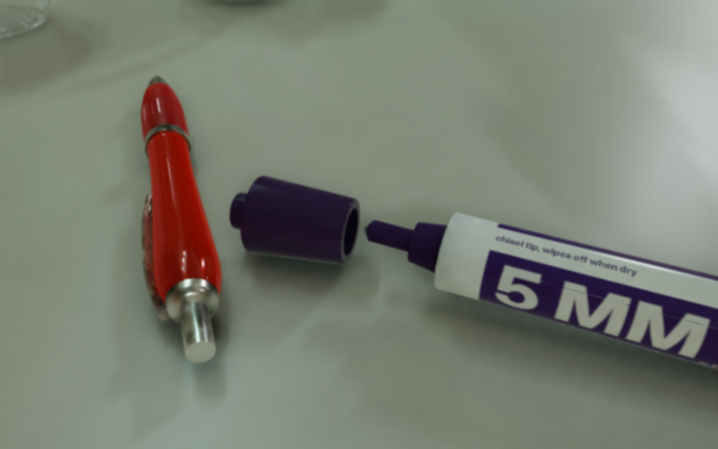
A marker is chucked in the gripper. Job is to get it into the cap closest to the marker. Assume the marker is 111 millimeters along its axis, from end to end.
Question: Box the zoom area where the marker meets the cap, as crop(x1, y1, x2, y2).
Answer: crop(310, 100, 510, 300)
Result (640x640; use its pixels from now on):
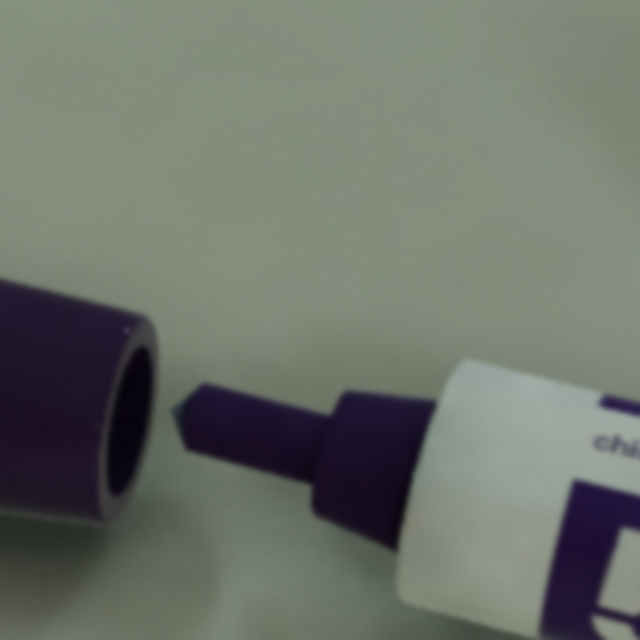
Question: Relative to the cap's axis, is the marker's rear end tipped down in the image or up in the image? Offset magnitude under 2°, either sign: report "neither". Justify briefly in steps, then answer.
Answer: Leading end at (170, 409)
30 mm back along its center line: (591, 522)
If it were straight, that would be at (600, 490)
The difference has a component of 32.8 px down in the image
At about 15.04 px/mm, that's 32.8 / 15.04 = 2.2 mm
Its rear end leans asin(2.2 / 30) = 4° that way, so its leading end points up in the image
Answer: down
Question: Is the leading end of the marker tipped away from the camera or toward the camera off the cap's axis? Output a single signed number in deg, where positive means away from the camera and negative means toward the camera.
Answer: 3
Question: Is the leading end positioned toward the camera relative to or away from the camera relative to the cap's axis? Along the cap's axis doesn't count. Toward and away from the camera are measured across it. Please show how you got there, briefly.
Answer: Leading end at (170, 409), cap at (130, 421)
Gap along the axis ≈ 3.6 mm
Pushed straight in, it lands at (121, 400)
Its miss has a component of 11.9 px toward the camera
Scale that way ≈ 3.36 px/mm
Offset = 11.9 / 3.36 = 3.5 mm
Answer: toward
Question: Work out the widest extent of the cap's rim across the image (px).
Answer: 154 px
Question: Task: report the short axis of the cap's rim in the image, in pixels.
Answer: 37 px
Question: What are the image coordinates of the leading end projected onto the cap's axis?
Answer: (177, 430)
